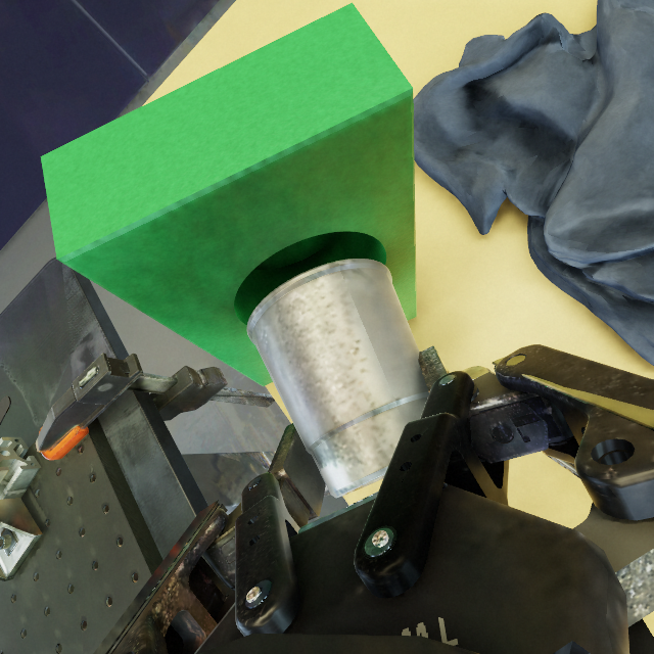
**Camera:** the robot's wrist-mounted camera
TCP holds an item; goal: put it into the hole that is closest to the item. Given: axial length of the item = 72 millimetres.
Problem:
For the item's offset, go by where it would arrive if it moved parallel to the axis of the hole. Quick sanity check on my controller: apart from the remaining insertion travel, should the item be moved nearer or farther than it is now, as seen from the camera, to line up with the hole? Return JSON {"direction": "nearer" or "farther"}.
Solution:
{"direction": "nearer"}
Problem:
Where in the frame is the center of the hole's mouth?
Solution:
(313, 287)
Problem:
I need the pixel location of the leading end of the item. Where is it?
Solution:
(320, 307)
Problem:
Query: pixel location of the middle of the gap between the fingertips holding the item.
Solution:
(370, 403)
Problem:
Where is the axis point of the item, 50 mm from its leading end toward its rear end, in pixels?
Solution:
(370, 416)
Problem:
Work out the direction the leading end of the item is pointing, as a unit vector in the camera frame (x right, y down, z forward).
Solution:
[-0.38, -0.85, 0.37]
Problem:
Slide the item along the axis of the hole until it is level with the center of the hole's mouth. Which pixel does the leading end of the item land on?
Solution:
(314, 293)
